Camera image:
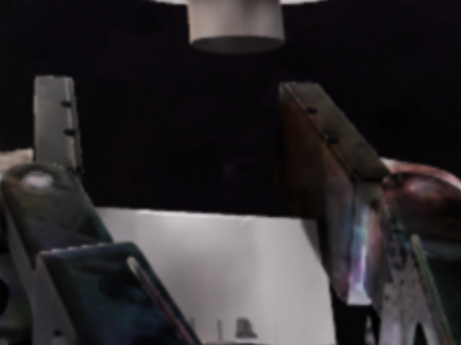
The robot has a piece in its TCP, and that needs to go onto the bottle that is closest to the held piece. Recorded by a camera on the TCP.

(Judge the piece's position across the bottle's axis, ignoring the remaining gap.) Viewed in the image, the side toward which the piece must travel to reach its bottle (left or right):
Right
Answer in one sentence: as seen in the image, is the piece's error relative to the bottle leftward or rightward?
Its error is leftward.
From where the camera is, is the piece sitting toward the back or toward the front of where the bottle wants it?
front
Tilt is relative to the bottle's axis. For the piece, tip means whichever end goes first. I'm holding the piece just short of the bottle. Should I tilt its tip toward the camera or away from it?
Toward the camera.
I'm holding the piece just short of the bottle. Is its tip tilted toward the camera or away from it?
Away from the camera.
